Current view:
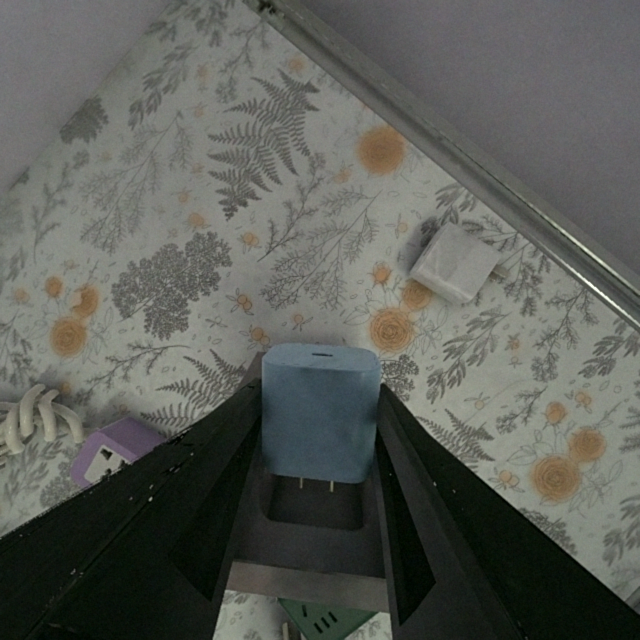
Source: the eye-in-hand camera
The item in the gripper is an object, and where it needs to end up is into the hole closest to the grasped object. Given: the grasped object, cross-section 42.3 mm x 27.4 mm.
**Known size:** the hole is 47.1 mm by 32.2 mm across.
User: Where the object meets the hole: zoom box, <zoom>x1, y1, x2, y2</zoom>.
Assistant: <zoom>100, 270, 470, 640</zoom>
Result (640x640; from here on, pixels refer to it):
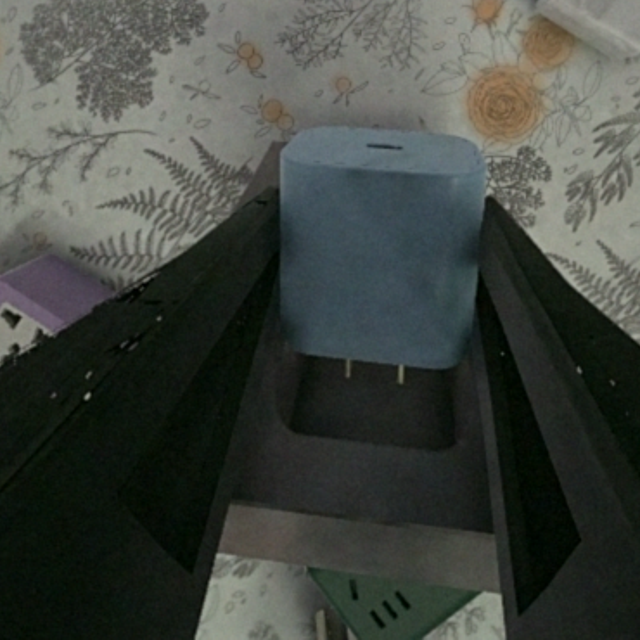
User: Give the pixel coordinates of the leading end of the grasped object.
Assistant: [374, 371]
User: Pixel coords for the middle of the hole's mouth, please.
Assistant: [374, 361]
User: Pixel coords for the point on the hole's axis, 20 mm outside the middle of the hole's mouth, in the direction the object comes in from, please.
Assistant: [376, 312]
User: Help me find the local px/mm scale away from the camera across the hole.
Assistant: 4.4
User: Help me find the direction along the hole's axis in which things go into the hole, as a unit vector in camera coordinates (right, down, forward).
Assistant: [-0.03, 0.88, 0.47]
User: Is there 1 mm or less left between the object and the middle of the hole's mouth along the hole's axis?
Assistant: Yes
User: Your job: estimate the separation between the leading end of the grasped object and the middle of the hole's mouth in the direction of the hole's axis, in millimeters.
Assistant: 1
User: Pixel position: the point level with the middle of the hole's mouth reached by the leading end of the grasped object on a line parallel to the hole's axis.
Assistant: [374, 373]
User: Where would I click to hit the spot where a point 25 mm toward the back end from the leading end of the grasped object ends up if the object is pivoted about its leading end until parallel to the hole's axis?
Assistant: [376, 308]
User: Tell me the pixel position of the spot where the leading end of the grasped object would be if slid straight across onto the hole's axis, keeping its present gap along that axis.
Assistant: [374, 359]
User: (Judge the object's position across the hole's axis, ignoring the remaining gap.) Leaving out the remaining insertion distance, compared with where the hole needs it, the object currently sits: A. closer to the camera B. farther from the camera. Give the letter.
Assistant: A
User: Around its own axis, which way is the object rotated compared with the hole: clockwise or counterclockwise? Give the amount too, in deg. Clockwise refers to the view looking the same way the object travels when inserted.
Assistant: 1° clockwise
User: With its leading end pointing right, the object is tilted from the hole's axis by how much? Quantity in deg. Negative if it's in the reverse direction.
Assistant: -1
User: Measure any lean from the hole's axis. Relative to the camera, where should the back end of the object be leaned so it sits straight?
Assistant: Toward the camera
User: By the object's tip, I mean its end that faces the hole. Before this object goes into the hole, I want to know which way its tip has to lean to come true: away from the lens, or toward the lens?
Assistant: Away from the lens
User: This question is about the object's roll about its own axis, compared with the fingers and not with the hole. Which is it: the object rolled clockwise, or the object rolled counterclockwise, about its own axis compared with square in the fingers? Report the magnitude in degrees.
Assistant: 1° clockwise
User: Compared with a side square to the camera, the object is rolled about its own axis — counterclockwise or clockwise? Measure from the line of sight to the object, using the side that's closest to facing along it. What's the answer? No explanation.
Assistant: Clockwise
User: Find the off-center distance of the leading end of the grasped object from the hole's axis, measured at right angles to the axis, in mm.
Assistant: 3
